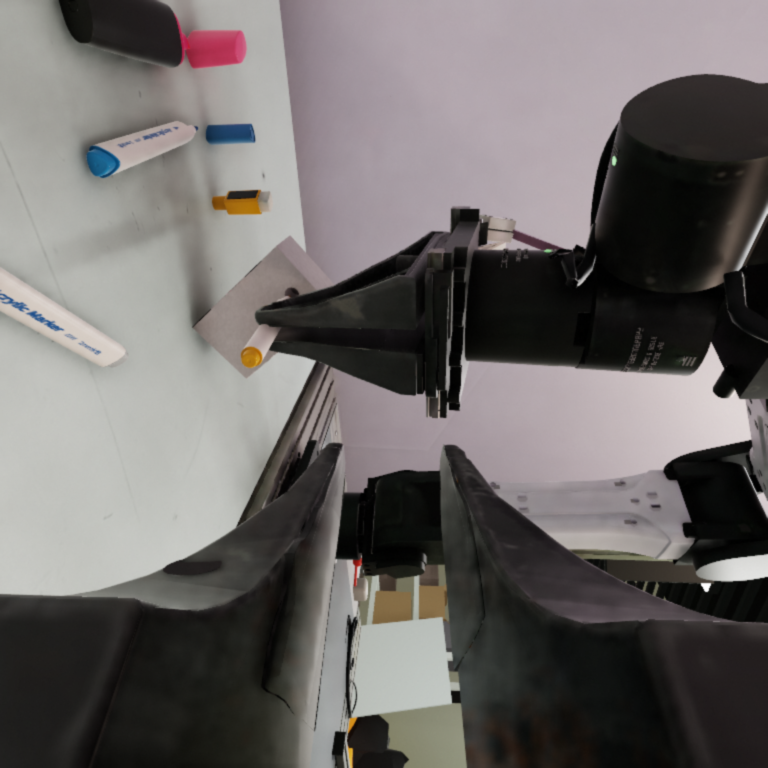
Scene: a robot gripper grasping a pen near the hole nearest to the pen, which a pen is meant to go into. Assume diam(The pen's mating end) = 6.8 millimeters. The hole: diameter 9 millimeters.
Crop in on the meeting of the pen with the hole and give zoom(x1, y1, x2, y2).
zoom(260, 240, 360, 340)
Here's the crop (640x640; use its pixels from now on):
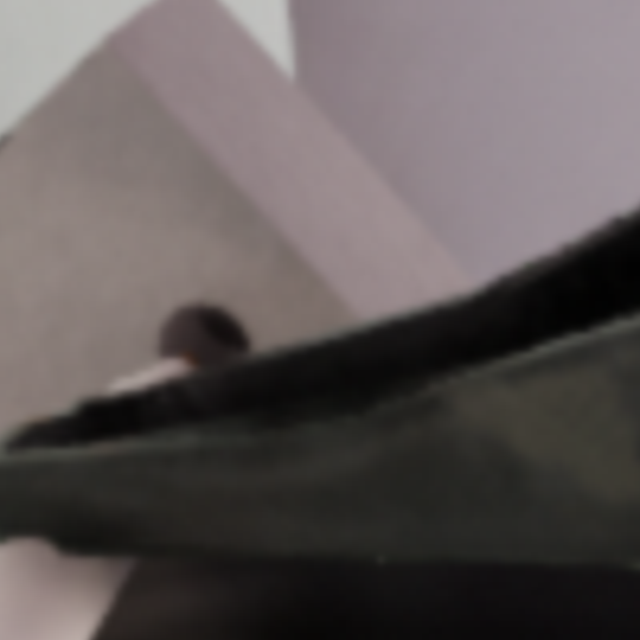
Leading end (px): [187, 364]
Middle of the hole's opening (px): [204, 350]
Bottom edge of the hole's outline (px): [208, 397]
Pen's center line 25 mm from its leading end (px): [129, 455]
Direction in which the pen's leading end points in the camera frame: [0.02, -0.46, 0.89]
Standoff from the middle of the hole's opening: 0.0102 m
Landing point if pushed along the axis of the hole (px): [214, 330]
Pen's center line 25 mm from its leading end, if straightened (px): [113, 455]
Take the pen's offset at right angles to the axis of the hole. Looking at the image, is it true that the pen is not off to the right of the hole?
No
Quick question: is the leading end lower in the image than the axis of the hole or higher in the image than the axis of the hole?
Higher
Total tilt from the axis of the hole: 3 deg
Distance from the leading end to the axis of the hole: 0.0023 m
